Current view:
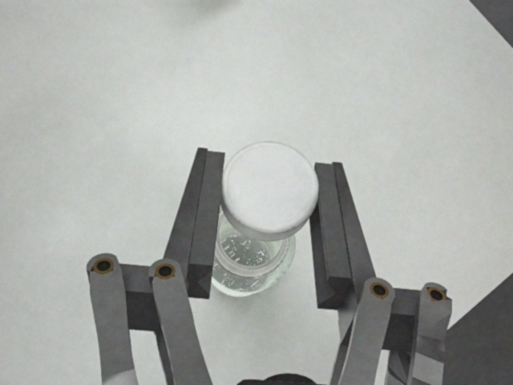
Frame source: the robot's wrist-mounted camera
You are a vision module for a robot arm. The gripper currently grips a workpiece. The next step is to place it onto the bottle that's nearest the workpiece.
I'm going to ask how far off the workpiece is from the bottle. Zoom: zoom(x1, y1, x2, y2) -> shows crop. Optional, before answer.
zoom(140, 30, 360, 250)
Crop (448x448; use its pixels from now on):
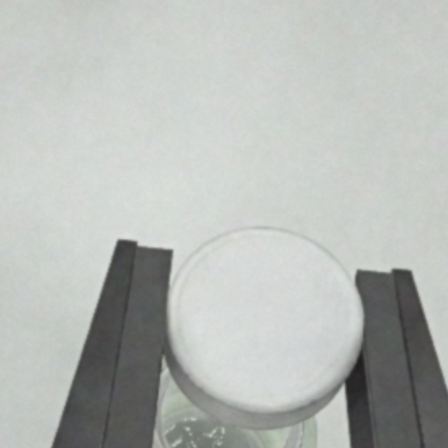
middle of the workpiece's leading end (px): (258, 336)
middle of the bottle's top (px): (226, 414)
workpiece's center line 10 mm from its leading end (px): (264, 320)
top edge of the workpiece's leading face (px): (257, 247)
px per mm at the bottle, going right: 4.2
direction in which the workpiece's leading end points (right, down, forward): [-0.09, 0.33, 0.94]
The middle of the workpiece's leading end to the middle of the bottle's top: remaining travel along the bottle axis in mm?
Can't tell exactly when looking along the axis: about 15 to 38 mm. A look from the side would help.
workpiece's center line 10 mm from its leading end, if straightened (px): (263, 324)
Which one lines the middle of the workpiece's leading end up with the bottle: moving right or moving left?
left
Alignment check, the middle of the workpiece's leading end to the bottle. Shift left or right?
left
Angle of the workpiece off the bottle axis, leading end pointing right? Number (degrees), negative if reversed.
-1
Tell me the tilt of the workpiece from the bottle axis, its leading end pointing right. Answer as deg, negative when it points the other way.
-1
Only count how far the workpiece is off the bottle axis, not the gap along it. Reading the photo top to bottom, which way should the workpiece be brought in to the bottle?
Toward the bottom
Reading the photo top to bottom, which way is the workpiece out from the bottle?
Toward the top
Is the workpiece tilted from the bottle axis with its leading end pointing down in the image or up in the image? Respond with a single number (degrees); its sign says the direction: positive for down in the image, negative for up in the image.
6
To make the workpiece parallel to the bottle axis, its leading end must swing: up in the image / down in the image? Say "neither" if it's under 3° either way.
up
